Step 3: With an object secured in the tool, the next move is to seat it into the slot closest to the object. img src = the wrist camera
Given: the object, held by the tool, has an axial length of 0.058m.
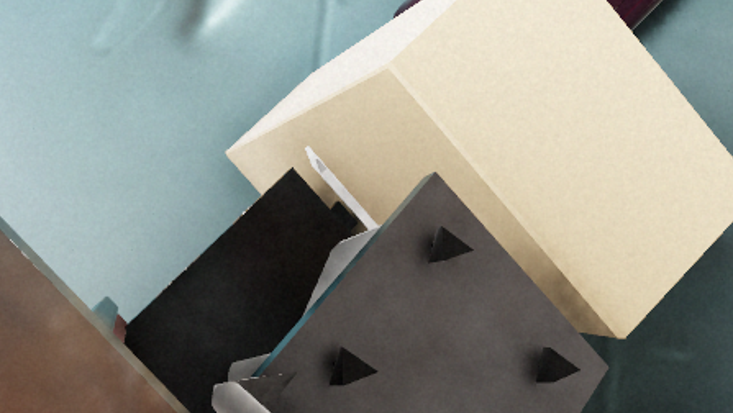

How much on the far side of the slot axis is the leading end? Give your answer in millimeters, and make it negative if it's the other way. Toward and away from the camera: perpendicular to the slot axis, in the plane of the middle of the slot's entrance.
1.6
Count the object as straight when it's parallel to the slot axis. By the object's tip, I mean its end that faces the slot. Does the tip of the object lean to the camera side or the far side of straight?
It leans to the far side, by 4°.
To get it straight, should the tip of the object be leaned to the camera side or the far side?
Lean it 4° to the camera side.
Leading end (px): [347, 212]
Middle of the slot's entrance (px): [364, 218]
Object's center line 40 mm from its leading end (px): [204, 354]
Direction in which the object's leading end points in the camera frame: [0.70, -0.67, 0.25]
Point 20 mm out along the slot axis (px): [292, 287]
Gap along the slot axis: 1.3 mm
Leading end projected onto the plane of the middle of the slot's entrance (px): [351, 207]
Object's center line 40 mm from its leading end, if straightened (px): [200, 352]
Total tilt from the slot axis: 4 degrees
